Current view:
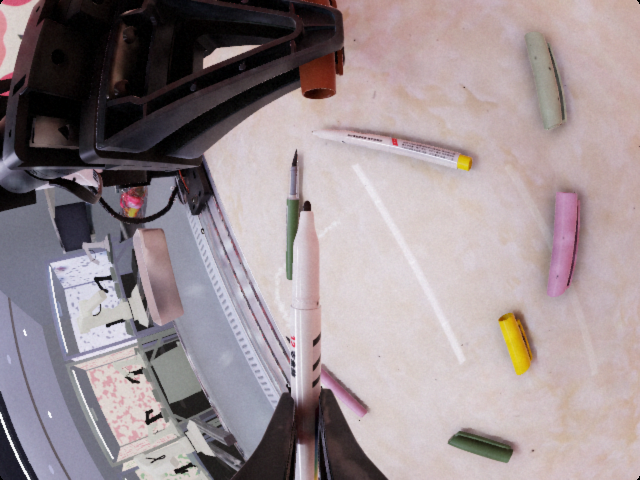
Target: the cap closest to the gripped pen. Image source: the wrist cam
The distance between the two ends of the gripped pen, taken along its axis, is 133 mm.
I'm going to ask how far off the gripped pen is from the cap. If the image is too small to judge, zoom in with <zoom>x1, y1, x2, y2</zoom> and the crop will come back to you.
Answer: <zoom>190, 30, 450, 290</zoom>
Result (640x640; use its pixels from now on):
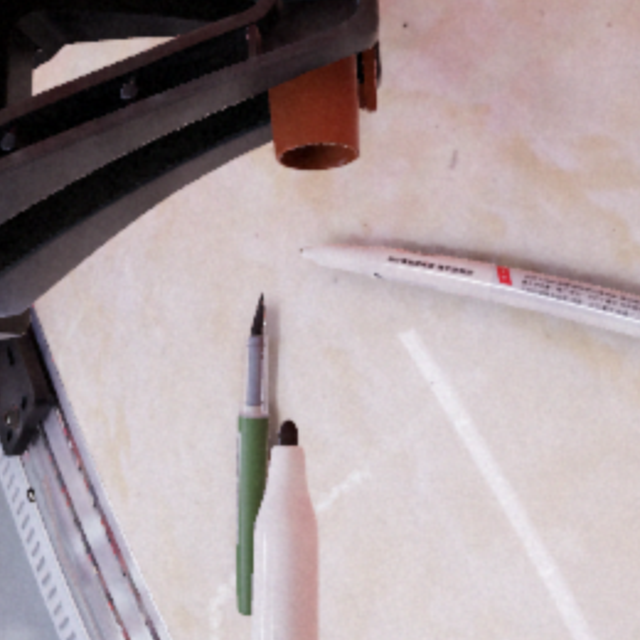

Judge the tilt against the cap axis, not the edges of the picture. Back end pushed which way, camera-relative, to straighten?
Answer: Away from the camera.

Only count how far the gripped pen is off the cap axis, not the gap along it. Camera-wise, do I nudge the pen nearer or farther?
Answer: nearer

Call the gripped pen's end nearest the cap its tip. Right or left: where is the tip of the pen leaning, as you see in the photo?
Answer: right

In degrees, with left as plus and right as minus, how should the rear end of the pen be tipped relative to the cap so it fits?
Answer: -5°

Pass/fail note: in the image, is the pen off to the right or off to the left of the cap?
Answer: Off to the left

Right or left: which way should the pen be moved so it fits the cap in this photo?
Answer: right

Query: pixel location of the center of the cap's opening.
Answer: (318, 157)

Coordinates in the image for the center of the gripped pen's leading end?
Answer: (288, 419)

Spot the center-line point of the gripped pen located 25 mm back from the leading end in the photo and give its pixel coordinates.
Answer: (285, 618)

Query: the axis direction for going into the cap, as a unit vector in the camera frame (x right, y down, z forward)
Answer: [-0.06, -0.98, -0.18]

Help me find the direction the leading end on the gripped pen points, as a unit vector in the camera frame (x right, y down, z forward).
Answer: [0.02, -1.00, -0.03]

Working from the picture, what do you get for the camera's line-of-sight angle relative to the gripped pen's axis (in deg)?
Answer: 83 deg

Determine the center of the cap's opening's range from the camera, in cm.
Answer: 8.8 cm

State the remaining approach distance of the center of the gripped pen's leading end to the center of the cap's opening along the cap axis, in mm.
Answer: 33.3 mm

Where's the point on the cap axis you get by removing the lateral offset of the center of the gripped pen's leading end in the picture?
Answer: (335, 417)

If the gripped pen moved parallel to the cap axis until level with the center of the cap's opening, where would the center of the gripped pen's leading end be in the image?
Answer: (272, 164)

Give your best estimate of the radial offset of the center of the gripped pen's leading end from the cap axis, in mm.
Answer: 6.0 mm
